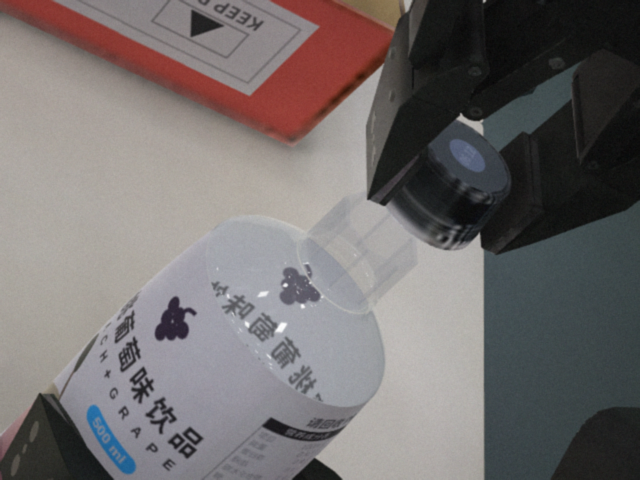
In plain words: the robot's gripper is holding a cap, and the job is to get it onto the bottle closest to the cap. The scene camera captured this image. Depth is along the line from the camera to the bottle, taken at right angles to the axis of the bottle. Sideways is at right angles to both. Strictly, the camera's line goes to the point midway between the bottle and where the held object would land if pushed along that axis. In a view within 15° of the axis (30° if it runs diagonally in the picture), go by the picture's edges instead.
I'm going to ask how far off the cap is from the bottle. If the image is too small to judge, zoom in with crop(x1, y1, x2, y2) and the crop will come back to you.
crop(330, 120, 530, 320)
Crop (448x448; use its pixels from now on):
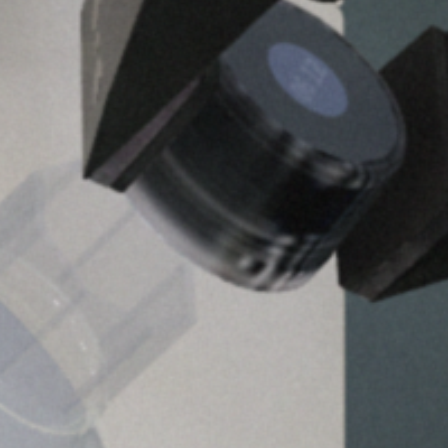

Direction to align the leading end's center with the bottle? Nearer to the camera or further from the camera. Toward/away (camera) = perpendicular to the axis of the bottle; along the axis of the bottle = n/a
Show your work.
Leading end at (210, 192), bottle at (116, 245)
Gap along the axis ≈ 9.5 mm
Pushed straight on, it lands at (159, 239)
Its miss has a component of 35.4 px further from the camera
Scale that way ≈ 4.19 px/mm
Offset = 35.4 / 4.19 = 8.4 mm
Answer: nearer

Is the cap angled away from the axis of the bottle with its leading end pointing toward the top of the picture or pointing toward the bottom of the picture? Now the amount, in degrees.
down, 5 degrees

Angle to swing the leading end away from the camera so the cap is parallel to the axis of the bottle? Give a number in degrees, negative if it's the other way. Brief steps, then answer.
If it were straight, the cap would be seen about 61° from end-on
It's seen about 60° from end-on
Its back end leans 61 - 60 = 1° nearer to the camera, so its leading end points further from the camera
Answer: -1
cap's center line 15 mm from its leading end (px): (283, 109)
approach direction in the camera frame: [-0.62, 0.59, 0.52]
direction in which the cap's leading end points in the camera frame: [-0.55, 0.64, 0.53]
